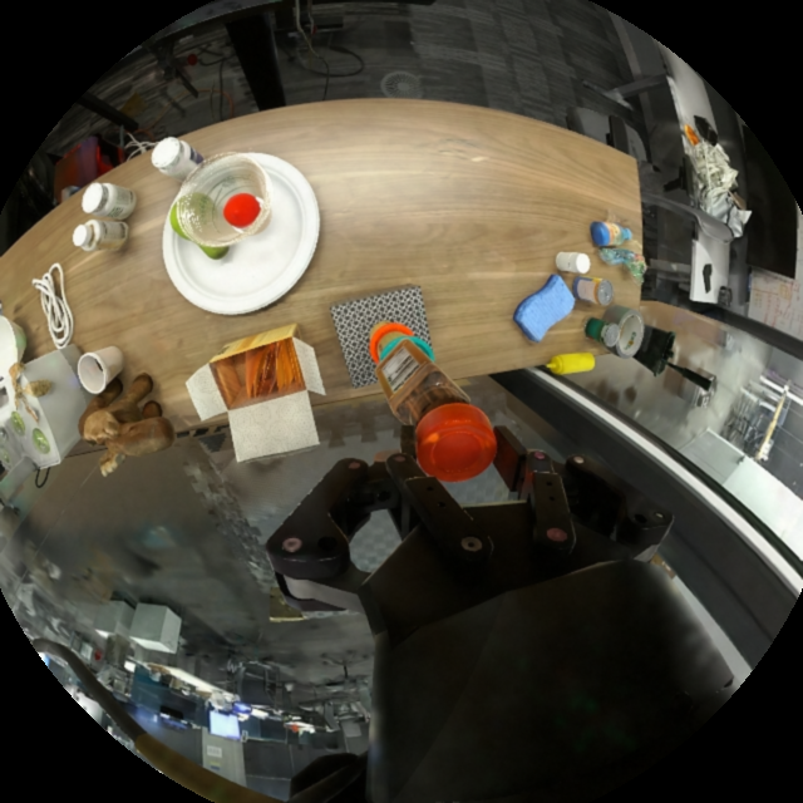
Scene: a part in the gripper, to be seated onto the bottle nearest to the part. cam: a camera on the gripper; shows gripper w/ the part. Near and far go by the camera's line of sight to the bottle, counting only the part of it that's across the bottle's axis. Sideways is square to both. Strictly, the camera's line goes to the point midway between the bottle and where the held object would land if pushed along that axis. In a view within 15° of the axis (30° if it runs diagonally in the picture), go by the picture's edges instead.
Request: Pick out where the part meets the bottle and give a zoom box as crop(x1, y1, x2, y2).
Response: crop(390, 380, 520, 510)
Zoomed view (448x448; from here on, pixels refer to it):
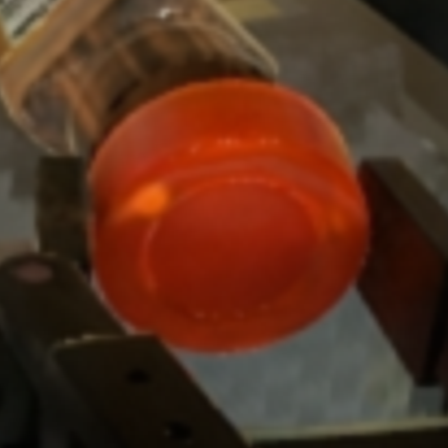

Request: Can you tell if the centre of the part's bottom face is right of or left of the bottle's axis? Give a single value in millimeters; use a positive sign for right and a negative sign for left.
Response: 0

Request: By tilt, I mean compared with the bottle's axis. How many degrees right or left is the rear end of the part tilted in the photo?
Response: 13° left.

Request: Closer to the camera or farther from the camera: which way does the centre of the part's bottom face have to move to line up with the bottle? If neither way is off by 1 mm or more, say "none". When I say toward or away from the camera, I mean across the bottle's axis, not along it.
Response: none

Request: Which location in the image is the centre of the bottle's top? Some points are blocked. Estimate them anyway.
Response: (190, 150)

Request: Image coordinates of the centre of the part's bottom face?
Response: (220, 195)

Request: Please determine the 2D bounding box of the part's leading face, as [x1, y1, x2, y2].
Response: [85, 78, 349, 295]

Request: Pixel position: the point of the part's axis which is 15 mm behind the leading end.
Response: (233, 254)

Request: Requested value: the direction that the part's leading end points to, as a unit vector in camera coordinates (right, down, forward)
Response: [0.00, -0.51, 0.86]

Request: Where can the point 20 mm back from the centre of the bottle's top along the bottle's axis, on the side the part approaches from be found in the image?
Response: (234, 211)

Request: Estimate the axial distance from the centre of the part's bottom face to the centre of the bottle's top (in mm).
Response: 14 mm

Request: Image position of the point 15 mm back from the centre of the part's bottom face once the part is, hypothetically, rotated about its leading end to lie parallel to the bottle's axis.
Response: (256, 246)

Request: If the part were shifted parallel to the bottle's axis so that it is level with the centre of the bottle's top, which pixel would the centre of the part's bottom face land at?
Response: (189, 153)

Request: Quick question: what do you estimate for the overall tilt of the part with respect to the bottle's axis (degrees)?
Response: 14°
